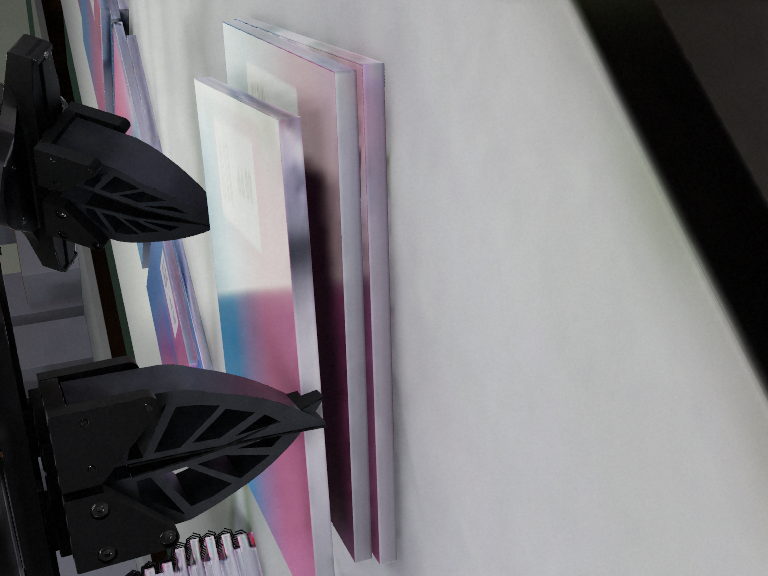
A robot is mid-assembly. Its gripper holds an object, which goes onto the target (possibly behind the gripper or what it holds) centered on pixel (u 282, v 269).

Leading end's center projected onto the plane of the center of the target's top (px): x=298, y=321
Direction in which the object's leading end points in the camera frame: [0.93, -0.15, 0.32]
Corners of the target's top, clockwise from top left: x=221, y=20, x=335, y=71, x=355, y=564, x=252, y=386
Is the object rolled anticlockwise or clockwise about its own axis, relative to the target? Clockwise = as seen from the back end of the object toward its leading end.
Anticlockwise
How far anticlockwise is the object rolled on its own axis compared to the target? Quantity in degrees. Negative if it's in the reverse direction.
+3.8
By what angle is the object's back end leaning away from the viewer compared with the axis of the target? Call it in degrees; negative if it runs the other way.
+0.8
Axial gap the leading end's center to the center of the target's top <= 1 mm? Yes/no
No
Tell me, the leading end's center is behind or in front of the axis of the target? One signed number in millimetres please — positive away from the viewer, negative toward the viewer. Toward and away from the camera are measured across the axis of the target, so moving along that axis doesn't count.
-12.3
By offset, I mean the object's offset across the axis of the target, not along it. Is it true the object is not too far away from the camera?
Yes
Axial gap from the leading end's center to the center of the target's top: 13.3 mm
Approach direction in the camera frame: [0.93, -0.16, 0.33]
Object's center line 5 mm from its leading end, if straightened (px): x=256, y=329
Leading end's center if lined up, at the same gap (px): x=253, y=274
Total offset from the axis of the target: 26.5 mm
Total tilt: 0.8°
